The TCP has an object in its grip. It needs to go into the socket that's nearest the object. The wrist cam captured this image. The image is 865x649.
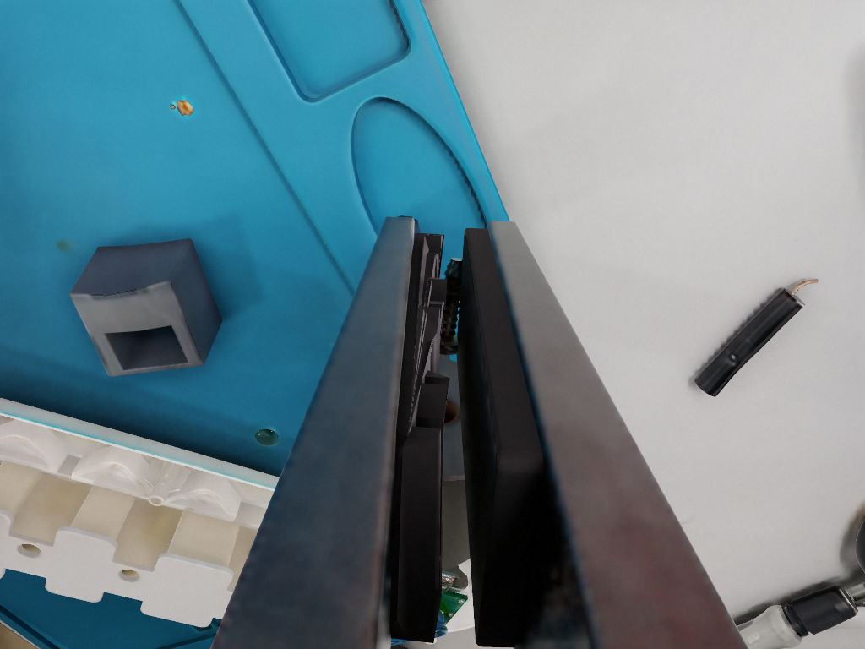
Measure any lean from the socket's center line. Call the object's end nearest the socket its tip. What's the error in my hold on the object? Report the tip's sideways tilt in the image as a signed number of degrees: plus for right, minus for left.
2°

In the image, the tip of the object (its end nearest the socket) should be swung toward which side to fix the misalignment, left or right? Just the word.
left

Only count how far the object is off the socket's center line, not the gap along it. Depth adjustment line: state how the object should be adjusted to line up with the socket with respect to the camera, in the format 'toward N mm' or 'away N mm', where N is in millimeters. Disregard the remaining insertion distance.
toward 2.5 mm

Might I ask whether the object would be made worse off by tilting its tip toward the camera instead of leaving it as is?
Yes

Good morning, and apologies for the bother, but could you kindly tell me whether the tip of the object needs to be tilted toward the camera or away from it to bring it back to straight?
Away

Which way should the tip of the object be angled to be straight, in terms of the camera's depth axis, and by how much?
Away from the camera, 11°
